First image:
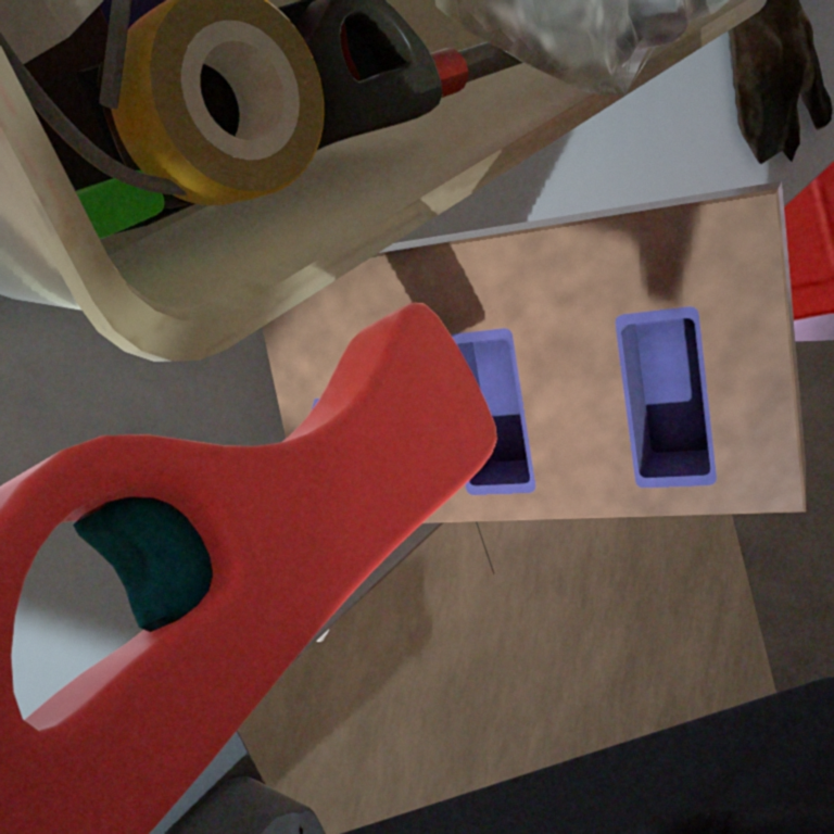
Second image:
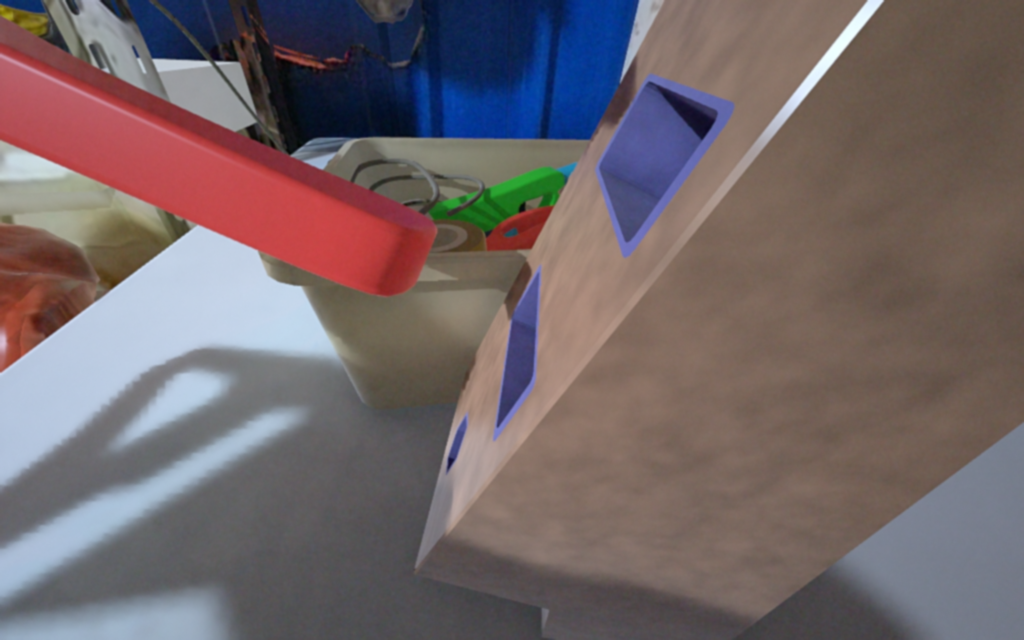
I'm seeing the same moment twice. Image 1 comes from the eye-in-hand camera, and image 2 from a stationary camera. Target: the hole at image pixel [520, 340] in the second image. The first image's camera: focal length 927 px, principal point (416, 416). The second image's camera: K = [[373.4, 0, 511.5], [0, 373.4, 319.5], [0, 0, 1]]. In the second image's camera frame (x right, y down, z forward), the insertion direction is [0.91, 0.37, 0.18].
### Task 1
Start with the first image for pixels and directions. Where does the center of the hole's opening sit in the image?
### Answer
(488, 414)
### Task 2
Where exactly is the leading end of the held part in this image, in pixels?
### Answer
(442, 379)
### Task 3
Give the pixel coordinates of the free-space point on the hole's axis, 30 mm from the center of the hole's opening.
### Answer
(446, 451)
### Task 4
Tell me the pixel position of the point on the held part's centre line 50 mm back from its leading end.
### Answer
(347, 451)
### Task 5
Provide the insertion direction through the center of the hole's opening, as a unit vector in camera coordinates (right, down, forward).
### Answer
[0.37, -0.27, 0.89]
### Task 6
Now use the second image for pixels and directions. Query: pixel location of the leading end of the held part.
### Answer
(425, 259)
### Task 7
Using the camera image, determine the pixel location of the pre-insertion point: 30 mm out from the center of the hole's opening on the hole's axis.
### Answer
(385, 286)
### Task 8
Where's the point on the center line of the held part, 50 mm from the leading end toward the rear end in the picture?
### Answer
(198, 159)
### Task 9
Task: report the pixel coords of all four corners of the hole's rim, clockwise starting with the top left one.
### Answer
(539, 269), (533, 378), (495, 431), (512, 317)
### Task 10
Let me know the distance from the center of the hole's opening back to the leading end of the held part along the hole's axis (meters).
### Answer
0.0258 m
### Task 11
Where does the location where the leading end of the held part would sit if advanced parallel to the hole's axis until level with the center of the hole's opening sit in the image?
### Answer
(524, 301)
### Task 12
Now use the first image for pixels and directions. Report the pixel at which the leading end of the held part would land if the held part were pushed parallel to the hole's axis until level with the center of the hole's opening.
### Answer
(478, 354)
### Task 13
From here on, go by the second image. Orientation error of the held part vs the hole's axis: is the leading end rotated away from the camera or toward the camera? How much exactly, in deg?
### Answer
away, 1.5 degrees
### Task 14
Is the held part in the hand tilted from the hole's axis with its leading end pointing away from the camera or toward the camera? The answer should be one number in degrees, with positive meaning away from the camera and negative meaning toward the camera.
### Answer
1.5
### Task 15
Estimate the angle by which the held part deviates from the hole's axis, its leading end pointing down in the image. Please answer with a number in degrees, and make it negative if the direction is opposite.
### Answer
0.9
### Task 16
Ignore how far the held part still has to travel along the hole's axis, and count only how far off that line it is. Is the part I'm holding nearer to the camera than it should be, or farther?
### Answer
It's farther than it should be.
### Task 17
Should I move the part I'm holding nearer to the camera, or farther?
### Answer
I should move it nearer.
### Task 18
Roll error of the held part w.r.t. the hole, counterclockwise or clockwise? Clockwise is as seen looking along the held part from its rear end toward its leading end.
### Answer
counterclockwise
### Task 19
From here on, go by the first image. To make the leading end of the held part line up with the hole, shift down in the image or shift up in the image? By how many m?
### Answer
down, 0.0148 m
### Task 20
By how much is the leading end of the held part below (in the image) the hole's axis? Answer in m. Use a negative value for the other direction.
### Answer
-0.0148
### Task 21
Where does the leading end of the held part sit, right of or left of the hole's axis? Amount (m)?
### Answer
left, 0.0028 m
